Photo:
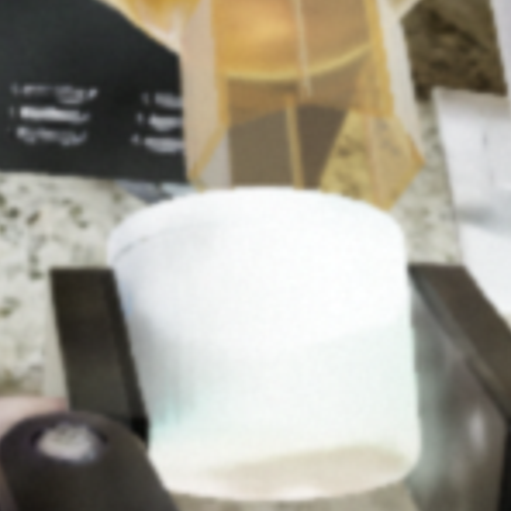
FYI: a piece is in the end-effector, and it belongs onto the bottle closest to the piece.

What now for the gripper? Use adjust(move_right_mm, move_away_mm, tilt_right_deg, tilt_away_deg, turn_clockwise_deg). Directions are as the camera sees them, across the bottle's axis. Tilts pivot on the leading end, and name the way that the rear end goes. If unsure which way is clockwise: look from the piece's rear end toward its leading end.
adjust(6.5, 4.0, 4, -13, 0)
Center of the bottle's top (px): [304, 171]
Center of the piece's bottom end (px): [252, 244]
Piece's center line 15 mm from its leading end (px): [255, 377]
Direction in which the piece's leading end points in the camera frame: [0.05, -0.91, 0.42]
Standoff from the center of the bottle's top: 12.4 mm
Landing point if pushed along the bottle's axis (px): [244, 156]
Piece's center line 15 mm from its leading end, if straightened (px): [263, 363]
